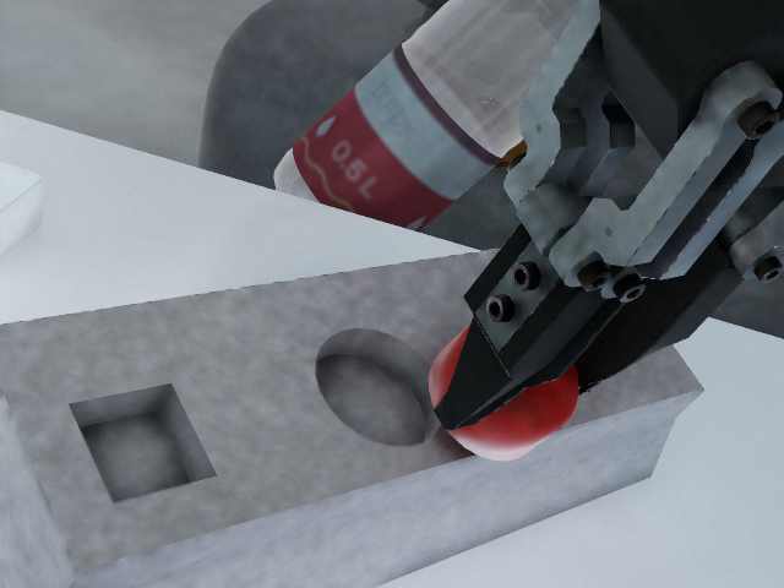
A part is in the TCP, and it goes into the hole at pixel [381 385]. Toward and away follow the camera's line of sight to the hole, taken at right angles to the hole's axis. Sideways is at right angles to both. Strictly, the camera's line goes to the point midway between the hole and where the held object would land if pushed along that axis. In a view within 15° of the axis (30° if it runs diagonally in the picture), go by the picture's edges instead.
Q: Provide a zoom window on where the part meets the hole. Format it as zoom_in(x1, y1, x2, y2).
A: zoom_in(180, 138, 630, 588)
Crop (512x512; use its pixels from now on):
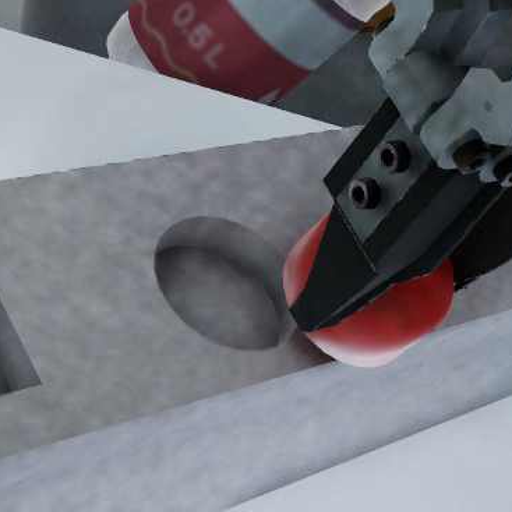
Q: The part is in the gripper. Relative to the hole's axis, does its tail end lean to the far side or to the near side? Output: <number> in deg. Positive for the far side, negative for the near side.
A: -4
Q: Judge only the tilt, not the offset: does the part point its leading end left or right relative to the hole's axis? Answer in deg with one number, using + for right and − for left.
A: -7
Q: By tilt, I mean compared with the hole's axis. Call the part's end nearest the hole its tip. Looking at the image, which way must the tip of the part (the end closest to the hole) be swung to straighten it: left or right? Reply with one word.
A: right
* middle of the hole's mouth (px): (229, 281)
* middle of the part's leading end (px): (348, 298)
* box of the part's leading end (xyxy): [283, 231, 411, 367]
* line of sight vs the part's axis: 44 degrees
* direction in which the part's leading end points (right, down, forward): [-0.48, 0.51, 0.71]
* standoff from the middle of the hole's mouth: 6.3 mm
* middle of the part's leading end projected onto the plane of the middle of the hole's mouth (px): (333, 314)
